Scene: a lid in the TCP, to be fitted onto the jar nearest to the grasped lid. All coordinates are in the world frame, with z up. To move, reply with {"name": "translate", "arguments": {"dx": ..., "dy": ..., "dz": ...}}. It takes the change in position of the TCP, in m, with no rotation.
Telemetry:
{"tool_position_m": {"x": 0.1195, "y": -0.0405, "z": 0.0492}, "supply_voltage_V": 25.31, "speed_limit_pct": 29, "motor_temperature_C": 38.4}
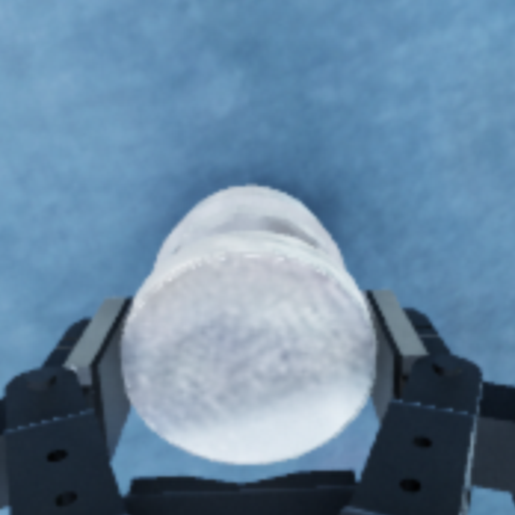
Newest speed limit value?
29%
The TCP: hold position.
{"name": "translate", "arguments": {"dx": 0.0000, "dy": 0.0000, "dz": 0.0000}}
